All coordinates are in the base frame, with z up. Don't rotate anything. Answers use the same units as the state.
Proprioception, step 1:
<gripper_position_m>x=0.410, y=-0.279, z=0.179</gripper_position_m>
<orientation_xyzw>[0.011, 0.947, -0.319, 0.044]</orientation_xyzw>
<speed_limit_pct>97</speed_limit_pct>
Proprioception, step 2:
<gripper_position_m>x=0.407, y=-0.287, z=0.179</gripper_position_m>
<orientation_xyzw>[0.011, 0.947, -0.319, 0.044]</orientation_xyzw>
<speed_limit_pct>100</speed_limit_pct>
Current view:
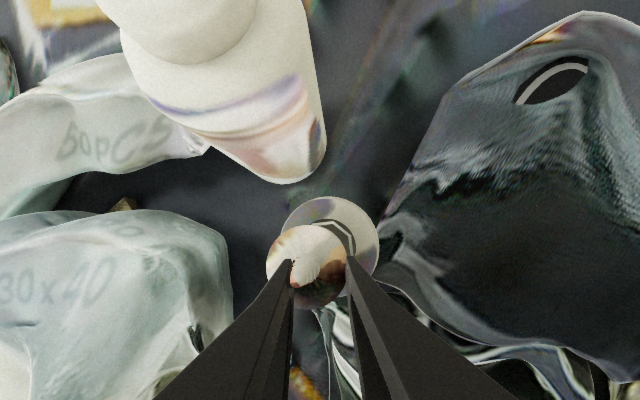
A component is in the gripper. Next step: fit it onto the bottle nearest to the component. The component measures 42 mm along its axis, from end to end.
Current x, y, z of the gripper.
x=0.407, y=-0.287, z=0.179
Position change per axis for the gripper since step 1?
x=-0.003, y=-0.008, z=0.000
